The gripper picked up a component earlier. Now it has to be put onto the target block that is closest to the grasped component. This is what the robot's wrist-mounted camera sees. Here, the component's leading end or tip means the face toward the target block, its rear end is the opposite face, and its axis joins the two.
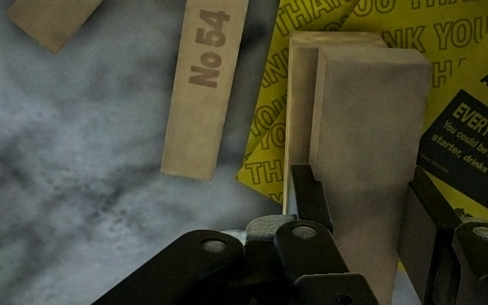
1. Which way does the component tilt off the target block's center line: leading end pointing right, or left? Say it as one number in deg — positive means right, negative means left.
-1
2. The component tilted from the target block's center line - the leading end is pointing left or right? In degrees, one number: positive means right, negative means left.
-1
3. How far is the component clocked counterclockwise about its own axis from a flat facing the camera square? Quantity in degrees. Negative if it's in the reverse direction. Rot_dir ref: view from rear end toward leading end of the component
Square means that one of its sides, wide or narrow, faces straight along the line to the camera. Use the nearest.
-25
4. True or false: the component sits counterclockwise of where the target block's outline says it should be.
False.
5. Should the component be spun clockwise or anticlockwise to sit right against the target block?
anticlockwise
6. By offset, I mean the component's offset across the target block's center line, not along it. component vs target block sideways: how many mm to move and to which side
5.1 mm, left
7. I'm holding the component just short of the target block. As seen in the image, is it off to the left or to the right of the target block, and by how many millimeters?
To the right, 5.1 mm
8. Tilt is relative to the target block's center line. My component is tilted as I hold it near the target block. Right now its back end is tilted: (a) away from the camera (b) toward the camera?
b
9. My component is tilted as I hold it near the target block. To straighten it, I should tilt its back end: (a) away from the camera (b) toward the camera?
a
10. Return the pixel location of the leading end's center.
(351, 179)
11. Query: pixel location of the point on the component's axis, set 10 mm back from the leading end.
(358, 196)
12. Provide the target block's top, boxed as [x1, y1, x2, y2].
[282, 45, 391, 278]
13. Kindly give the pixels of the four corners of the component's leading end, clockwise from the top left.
(318, 44), (417, 48), (378, 289), (296, 288)
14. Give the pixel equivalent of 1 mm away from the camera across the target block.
3.0
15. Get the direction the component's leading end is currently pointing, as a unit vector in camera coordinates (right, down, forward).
[-0.05, -0.44, 0.90]
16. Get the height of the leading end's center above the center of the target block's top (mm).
5.9
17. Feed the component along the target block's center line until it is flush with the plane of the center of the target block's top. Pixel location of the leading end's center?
(348, 169)
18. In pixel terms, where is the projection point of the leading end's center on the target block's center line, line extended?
(333, 184)
